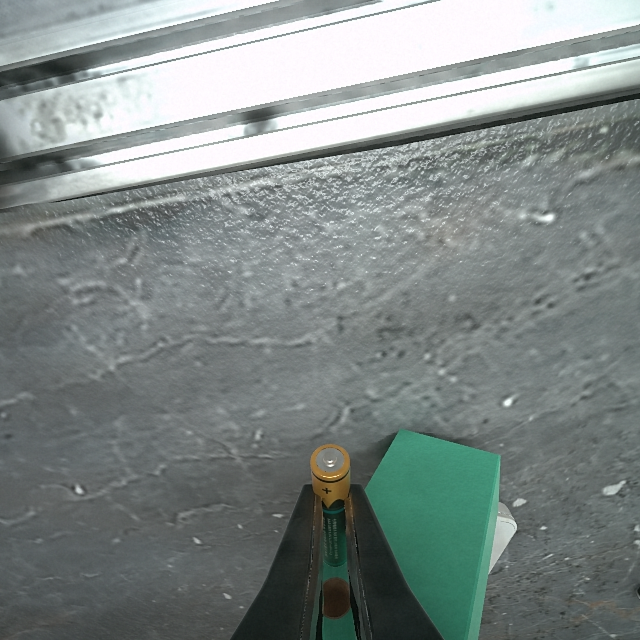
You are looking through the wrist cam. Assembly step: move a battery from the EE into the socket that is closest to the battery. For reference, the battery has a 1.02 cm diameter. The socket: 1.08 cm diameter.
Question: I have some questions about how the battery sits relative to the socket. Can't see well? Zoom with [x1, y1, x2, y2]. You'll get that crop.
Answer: [230, 380, 490, 640]
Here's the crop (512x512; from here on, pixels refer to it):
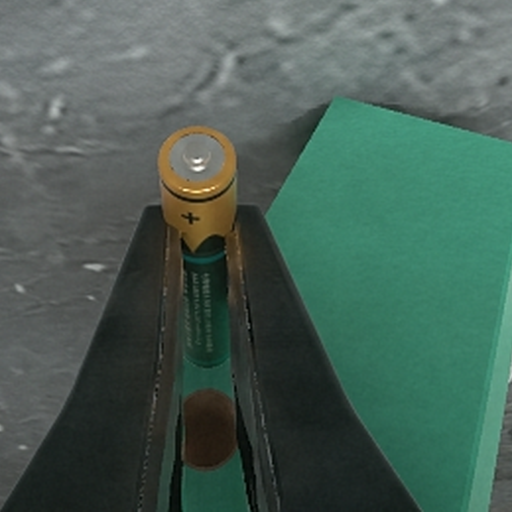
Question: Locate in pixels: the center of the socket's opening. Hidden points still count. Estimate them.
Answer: (206, 427)
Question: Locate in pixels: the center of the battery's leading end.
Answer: (206, 334)
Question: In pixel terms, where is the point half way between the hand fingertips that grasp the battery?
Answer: (202, 249)
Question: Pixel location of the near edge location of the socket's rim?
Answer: (213, 466)
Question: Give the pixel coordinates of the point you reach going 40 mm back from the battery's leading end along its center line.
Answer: (197, 173)
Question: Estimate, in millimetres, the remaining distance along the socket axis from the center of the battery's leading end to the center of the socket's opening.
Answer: 16 mm
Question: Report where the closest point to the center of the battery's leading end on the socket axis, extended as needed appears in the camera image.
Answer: (192, 362)
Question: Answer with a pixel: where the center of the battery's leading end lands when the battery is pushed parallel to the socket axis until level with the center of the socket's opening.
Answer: (219, 399)
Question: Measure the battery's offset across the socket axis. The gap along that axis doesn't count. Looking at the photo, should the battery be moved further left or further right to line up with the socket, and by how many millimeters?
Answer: Further left, 3 mm
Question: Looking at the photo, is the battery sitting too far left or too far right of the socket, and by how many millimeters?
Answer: Too far right, 3 mm
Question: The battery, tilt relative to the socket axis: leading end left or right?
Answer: left
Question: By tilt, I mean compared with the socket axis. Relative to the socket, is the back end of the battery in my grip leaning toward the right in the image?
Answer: Yes
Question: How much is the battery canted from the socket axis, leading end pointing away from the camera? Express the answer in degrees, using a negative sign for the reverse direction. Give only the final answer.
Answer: 10
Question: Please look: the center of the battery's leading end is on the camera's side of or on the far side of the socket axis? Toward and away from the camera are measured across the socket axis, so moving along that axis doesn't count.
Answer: far side
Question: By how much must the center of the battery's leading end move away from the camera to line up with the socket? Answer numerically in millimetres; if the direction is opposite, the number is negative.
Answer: -4
